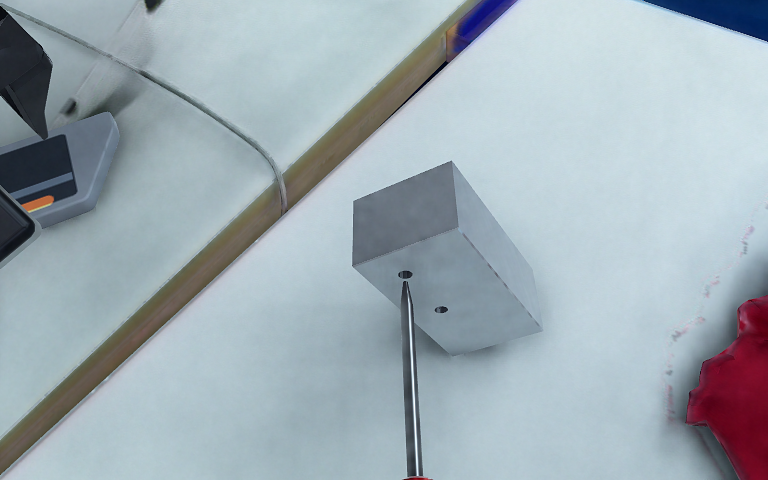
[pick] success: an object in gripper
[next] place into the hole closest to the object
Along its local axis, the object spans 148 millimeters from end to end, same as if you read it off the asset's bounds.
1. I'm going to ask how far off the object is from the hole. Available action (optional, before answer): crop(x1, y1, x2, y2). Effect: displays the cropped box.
crop(330, 230, 470, 370)
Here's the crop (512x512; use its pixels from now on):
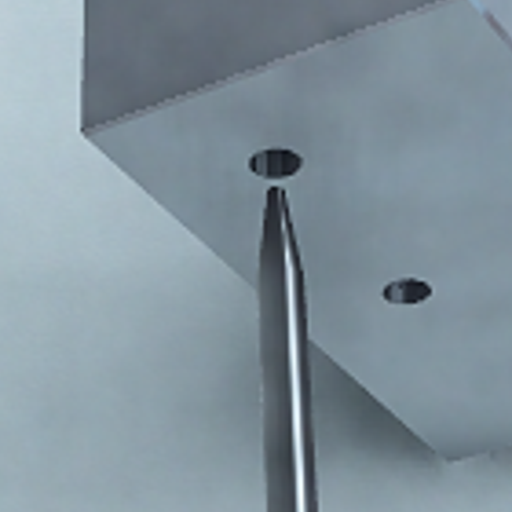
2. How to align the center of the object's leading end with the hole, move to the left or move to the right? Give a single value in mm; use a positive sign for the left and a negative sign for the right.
-0.1
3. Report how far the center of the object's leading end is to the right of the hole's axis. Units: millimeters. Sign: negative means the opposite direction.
-0.1
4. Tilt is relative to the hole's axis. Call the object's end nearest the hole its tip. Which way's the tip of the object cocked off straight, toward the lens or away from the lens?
Away
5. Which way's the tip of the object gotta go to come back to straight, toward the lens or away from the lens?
Toward
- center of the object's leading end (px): (275, 192)
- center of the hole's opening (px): (275, 163)
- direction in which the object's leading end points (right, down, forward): [-0.02, -0.74, 0.68]
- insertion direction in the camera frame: [-0.01, -0.79, 0.61]
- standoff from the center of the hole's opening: 3.1 mm
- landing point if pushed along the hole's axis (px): (274, 166)
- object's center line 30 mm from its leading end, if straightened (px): (286, 461)
